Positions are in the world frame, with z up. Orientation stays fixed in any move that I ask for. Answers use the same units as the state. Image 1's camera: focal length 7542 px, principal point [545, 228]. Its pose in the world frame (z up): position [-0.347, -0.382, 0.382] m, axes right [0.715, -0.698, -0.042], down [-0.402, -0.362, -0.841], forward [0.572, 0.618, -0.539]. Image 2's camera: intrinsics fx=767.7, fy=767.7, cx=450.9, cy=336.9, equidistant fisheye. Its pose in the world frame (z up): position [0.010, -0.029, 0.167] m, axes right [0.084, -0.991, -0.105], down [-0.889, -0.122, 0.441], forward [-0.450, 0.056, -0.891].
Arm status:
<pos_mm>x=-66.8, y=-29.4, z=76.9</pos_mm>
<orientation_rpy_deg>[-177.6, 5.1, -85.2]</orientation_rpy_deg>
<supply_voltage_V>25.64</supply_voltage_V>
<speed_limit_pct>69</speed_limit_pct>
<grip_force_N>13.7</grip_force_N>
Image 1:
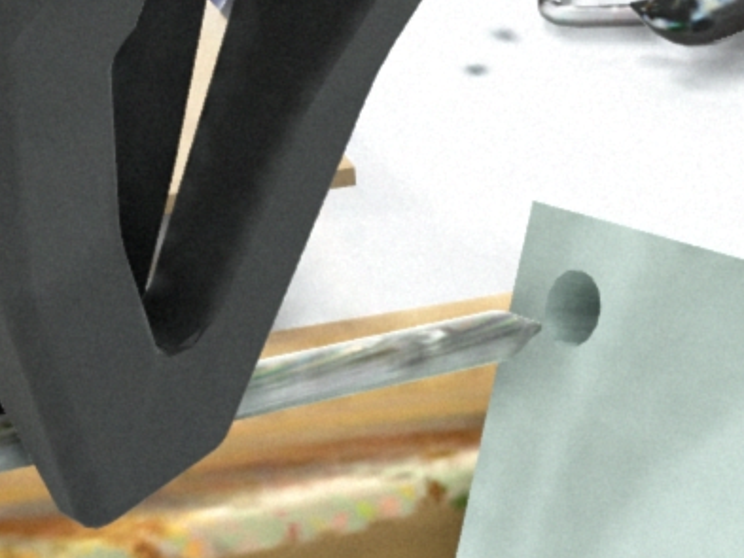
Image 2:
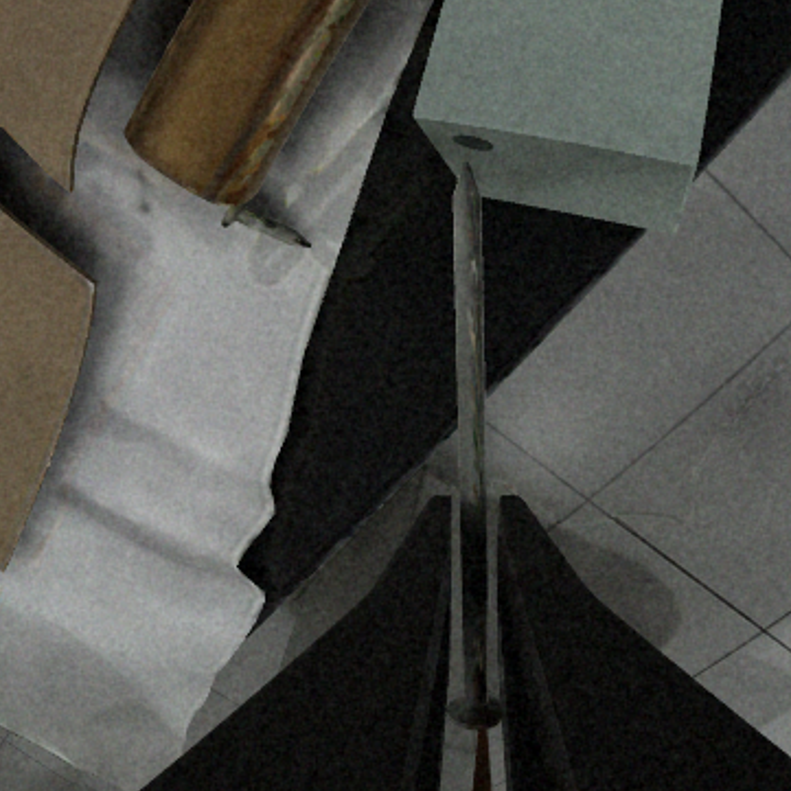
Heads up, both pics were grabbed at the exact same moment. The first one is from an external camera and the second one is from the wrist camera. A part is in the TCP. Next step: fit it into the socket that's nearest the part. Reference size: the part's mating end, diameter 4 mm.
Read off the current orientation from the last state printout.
[-177.6, 5.1, -85.2]

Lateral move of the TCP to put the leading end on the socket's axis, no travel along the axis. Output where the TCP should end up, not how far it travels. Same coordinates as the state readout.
x=-65.8, y=-29.9, z=78.7
